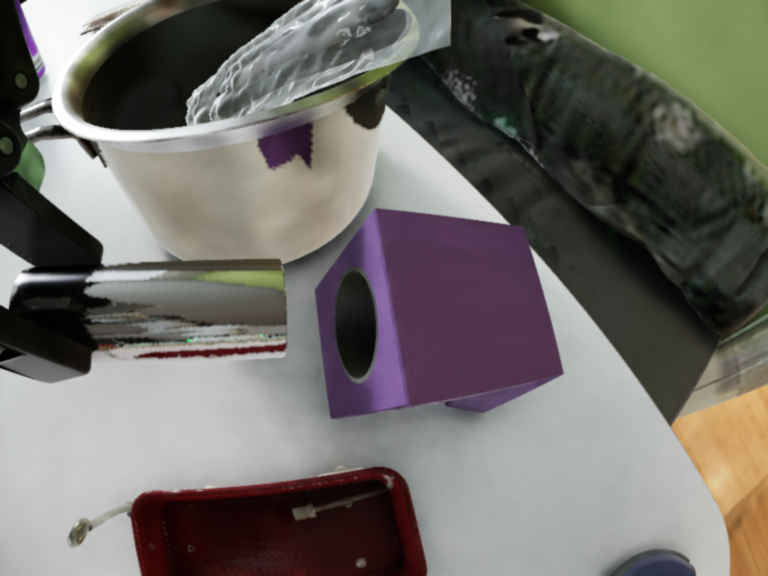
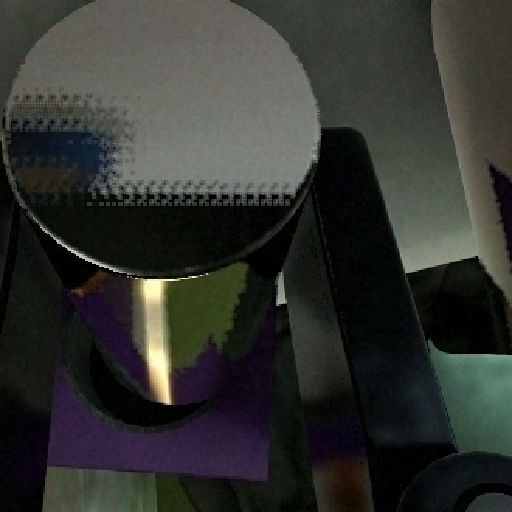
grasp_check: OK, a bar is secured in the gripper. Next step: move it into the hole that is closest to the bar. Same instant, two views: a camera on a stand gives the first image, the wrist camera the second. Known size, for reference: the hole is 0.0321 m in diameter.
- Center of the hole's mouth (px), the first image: x=353, y=324
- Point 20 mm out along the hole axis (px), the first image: x=286, y=326
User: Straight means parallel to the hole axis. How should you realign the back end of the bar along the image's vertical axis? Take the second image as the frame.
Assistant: Tilt it down
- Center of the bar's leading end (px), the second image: x=177, y=324
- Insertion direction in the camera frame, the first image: [0.90, 0.00, 0.44]
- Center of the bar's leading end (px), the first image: x=280, y=307
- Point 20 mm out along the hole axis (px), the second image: x=142, y=329
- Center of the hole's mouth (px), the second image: x=148, y=343
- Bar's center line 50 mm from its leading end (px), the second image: x=169, y=230
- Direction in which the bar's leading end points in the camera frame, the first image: [0.93, -0.03, 0.37]
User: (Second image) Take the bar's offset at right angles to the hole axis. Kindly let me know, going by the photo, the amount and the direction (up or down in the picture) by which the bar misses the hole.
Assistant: Up, 0.8 mm
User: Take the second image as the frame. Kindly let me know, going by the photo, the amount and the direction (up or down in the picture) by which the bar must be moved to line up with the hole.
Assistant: Down, 0.8 mm
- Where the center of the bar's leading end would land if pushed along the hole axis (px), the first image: x=349, y=306
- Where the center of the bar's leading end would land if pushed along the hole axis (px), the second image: x=179, y=339
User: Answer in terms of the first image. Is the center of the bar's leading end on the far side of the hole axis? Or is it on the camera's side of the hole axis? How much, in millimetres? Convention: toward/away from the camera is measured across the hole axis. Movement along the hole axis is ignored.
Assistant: Far side, 2.9 mm
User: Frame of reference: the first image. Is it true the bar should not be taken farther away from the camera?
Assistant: Yes
